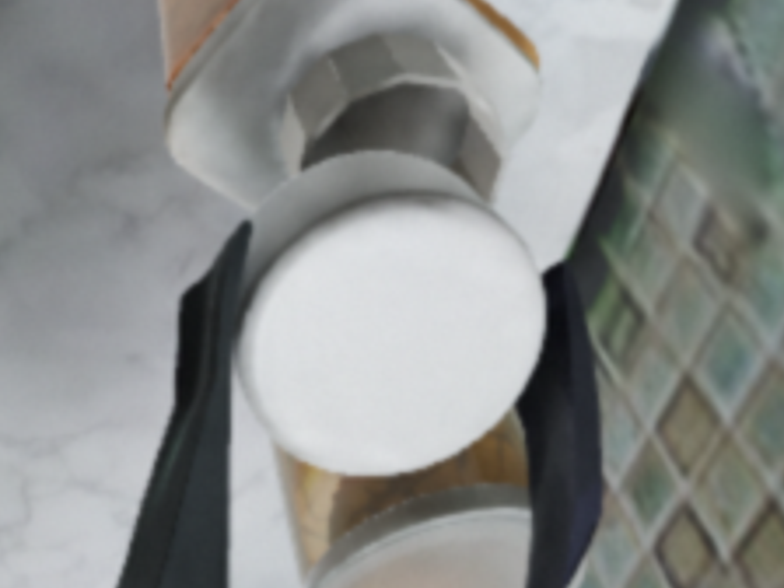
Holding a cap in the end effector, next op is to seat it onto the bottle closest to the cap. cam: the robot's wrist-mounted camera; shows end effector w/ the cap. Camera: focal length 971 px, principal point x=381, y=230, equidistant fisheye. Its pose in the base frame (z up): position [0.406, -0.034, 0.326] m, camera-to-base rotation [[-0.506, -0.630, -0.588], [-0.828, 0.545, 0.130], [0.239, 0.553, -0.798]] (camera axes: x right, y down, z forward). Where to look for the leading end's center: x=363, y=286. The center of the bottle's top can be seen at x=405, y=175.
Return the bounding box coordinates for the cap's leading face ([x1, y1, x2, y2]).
[220, 148, 496, 408]
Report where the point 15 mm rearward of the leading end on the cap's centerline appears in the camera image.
x=390, y=334
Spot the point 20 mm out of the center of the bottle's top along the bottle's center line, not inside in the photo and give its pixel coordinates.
x=439, y=242
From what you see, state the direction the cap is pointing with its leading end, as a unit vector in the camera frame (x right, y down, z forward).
[-0.26, -0.37, 0.89]
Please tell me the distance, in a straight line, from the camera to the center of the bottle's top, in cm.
16.1 cm
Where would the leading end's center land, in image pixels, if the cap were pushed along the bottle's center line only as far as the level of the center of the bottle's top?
x=332, y=202
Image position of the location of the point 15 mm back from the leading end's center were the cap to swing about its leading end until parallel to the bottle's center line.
x=388, y=352
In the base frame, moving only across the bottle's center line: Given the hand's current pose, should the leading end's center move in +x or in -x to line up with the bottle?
-x
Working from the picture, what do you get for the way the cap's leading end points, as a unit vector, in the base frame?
[-0.16, 0.12, -0.98]
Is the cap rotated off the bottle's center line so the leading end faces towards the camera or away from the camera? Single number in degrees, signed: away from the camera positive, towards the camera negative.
11
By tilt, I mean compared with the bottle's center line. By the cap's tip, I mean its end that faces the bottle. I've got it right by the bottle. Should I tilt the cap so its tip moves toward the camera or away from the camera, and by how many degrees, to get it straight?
Tip toward the camera, 11°
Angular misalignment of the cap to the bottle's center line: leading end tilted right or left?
left
